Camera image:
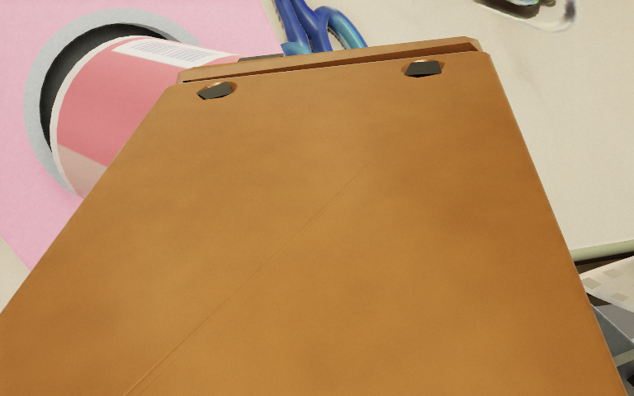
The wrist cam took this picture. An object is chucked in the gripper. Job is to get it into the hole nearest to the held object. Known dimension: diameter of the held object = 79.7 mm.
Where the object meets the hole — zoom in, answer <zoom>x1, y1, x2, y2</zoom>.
<zoom>0, 0, 350, 350</zoom>
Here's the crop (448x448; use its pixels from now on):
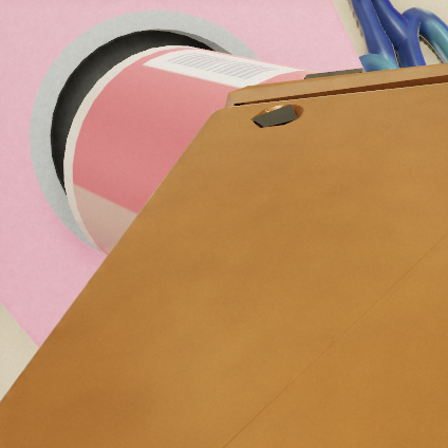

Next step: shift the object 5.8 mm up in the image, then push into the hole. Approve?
No. Tilt the object's rear end 18° closer to the camera, pivoting on its leading end. Then make that move, and slide it straight in.

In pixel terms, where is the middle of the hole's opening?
(171, 143)

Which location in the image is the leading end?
(178, 163)

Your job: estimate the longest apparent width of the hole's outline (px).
227

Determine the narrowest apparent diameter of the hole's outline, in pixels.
220

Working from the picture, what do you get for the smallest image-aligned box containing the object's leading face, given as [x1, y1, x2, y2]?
[63, 46, 269, 272]

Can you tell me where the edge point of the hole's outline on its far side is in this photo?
(268, 181)

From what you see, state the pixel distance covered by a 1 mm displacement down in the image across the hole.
2.7

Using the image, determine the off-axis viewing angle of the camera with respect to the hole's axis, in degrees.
15

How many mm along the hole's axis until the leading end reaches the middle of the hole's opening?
17.1 mm

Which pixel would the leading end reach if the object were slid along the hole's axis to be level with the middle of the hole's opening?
(165, 158)
